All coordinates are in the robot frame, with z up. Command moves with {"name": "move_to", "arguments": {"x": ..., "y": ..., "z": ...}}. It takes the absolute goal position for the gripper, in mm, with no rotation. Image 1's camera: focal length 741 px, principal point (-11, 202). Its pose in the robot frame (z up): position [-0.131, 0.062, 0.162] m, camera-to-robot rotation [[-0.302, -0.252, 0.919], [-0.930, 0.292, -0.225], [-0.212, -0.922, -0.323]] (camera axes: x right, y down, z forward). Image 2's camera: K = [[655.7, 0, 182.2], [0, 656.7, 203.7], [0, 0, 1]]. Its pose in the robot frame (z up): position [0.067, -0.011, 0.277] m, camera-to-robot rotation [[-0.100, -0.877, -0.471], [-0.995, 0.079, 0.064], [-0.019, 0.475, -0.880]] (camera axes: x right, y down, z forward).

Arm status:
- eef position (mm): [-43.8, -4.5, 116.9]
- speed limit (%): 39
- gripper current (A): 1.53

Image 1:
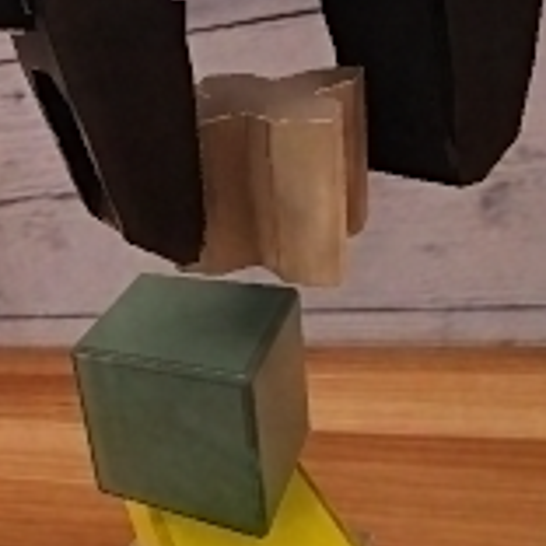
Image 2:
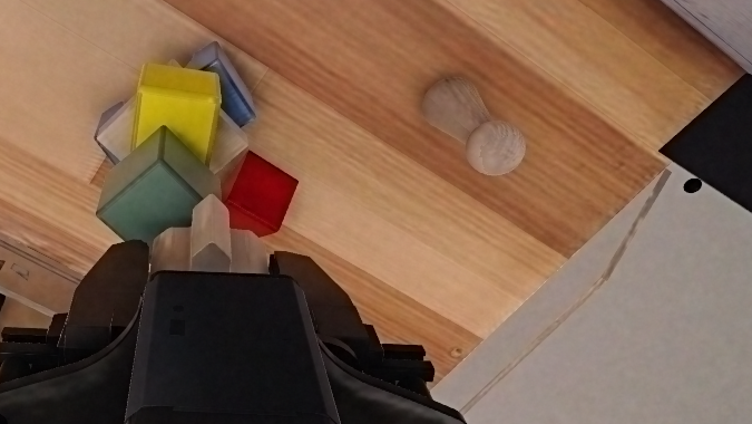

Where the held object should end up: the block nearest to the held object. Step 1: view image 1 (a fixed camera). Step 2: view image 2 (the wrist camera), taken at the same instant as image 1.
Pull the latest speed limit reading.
39%
